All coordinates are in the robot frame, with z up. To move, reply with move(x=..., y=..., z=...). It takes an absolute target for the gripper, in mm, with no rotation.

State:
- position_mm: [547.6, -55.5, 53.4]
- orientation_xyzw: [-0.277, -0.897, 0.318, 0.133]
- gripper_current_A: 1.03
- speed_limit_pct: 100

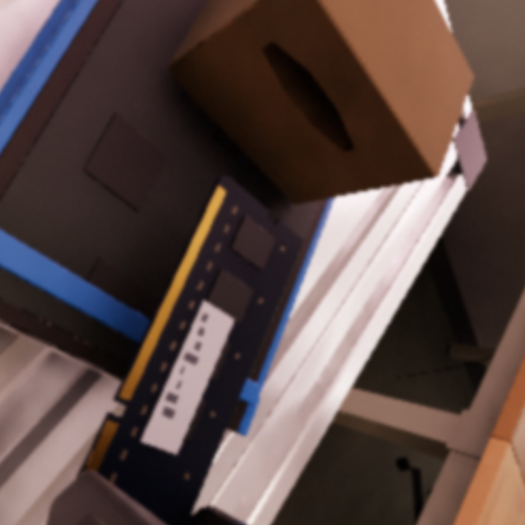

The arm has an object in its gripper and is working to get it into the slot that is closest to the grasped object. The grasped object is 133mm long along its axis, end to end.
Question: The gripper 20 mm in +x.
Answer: move(x=567.6, y=-55.5, z=53.4)
